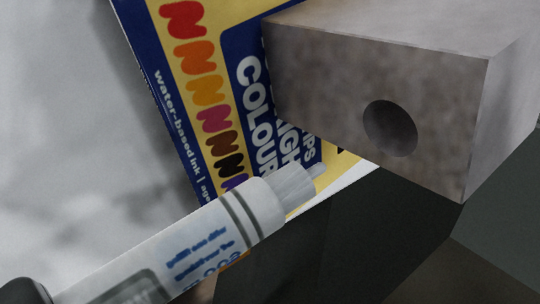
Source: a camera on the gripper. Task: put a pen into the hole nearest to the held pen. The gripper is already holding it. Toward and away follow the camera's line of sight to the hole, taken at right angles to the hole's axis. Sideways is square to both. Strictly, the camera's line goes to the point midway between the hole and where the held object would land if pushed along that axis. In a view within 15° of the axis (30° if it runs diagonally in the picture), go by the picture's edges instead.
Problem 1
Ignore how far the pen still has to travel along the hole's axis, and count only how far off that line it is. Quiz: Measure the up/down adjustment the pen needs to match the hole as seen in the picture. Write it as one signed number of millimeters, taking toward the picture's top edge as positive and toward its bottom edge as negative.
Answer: -2.5 mm
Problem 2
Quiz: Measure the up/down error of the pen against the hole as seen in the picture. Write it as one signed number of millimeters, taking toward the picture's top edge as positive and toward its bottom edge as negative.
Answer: +2.5 mm
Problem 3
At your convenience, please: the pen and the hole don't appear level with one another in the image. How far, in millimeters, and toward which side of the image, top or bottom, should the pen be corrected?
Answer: Toward the bottom, 2.5 mm
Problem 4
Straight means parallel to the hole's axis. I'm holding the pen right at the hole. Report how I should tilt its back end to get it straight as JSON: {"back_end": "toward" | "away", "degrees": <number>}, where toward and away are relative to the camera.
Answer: {"back_end": "toward", "degrees": 9}
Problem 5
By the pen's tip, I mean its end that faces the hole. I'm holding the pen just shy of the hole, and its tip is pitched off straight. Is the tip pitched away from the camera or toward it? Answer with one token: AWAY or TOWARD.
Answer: TOWARD
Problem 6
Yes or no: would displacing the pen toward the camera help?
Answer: No
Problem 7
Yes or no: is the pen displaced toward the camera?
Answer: Yes
